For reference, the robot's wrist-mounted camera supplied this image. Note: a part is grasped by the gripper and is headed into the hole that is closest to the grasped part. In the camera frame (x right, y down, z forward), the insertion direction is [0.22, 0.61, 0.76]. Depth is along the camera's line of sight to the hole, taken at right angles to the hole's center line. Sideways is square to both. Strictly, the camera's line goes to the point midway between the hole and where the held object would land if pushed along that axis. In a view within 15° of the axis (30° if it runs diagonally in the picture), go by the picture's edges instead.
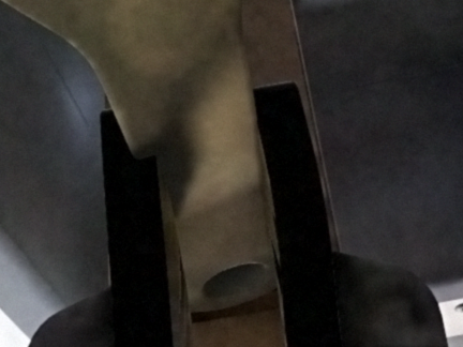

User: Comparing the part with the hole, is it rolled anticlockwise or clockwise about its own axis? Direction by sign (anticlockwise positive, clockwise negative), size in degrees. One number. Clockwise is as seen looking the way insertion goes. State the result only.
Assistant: 11
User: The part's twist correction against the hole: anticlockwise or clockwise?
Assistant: The twist correction is clockwise.
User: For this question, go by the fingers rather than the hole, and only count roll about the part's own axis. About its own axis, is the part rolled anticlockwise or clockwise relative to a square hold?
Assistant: Anticlockwise
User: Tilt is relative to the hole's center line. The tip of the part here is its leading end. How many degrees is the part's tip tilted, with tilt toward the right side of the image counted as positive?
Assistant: -3°
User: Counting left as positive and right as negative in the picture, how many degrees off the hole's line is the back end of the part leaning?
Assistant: -3°
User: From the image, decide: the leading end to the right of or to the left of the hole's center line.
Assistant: Right
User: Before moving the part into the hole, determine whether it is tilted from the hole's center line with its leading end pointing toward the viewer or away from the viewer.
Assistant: Away
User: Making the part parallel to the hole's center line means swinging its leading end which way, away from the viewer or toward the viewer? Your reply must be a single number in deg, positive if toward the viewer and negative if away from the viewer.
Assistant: 6
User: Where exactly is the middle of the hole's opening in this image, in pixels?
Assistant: [221, 292]
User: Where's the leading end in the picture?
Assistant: [235, 281]
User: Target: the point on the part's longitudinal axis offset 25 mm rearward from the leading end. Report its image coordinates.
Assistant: [223, 234]
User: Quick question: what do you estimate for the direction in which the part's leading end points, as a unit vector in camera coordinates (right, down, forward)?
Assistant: [0.12, 0.56, 0.82]
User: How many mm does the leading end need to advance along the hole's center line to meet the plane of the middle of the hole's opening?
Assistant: 4.0 mm
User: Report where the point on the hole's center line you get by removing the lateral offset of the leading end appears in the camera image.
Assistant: [218, 284]
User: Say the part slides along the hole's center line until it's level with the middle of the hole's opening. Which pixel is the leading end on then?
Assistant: [239, 289]
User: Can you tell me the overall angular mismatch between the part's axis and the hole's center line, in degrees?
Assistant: 7
